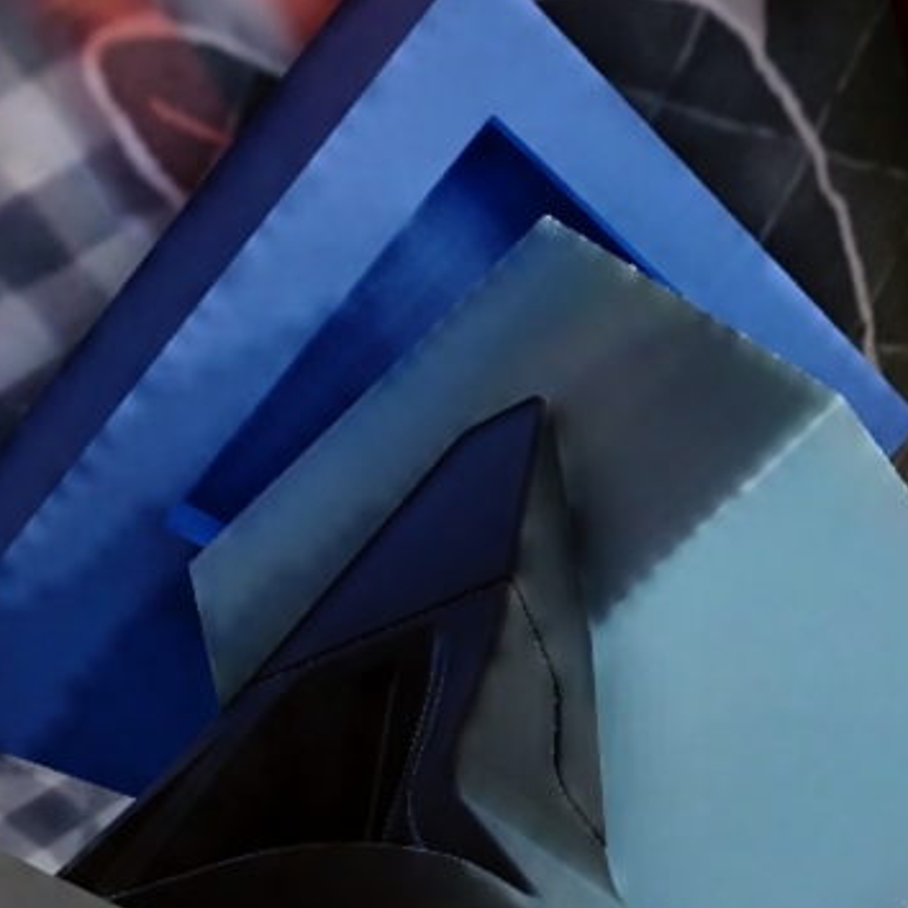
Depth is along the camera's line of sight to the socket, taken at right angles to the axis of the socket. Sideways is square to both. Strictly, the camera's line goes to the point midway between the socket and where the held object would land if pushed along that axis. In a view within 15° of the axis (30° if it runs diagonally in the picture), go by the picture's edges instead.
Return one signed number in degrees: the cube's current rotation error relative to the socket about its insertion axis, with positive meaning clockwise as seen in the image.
7
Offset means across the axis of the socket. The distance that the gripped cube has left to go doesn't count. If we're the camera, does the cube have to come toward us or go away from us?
toward us
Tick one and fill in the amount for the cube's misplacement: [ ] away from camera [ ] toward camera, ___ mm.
Away from camera, 6 mm
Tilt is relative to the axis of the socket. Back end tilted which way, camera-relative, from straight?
Toward the camera.
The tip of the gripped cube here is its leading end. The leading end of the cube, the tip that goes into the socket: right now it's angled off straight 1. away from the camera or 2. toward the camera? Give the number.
1
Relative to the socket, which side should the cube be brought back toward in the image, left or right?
Right
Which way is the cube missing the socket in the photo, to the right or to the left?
It's missing it to the left.
